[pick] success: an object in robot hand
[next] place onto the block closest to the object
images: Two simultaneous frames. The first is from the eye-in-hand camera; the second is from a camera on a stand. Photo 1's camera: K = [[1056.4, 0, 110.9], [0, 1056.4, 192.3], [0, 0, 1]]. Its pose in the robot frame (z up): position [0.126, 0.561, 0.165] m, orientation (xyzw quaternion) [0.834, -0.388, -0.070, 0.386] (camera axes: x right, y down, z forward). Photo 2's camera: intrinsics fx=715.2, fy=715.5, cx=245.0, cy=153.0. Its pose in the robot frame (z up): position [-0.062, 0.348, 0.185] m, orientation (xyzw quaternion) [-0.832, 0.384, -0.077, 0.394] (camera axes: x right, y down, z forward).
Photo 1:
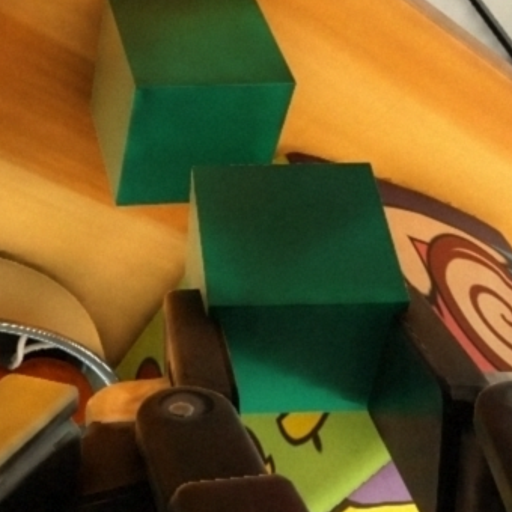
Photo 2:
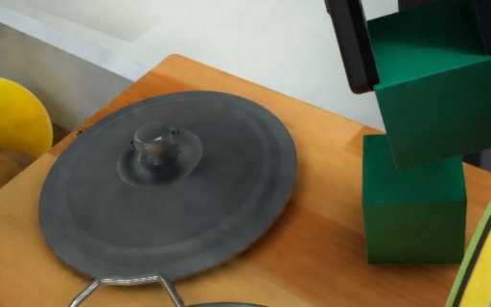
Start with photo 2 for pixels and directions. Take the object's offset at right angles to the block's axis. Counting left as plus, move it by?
8.2 mm

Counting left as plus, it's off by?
-8.2 mm

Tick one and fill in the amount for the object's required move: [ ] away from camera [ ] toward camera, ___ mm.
Away from camera, 1.0 mm

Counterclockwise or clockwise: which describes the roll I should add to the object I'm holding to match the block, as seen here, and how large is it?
Clockwise, 7°.

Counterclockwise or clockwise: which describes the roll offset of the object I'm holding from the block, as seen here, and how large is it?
Counterclockwise, 7°.

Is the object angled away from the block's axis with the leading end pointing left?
No

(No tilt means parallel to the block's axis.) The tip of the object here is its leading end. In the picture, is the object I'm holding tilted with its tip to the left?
No

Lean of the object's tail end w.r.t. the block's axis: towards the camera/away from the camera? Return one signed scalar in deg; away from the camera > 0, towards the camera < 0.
-2
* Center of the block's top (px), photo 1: (203, 147)
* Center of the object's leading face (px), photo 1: (272, 222)
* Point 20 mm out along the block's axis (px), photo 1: (232, 226)
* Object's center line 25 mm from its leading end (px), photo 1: (294, 340)
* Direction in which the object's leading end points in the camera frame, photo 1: [-0.03, -0.72, 0.70]
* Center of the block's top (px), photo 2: (411, 165)
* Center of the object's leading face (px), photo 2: (441, 121)
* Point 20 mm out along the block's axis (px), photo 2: (410, 115)
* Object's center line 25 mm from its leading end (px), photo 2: (426, 51)
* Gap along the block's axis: 18.3 mm
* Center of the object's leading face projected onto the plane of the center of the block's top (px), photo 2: (440, 167)
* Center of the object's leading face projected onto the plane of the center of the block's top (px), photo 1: (244, 151)
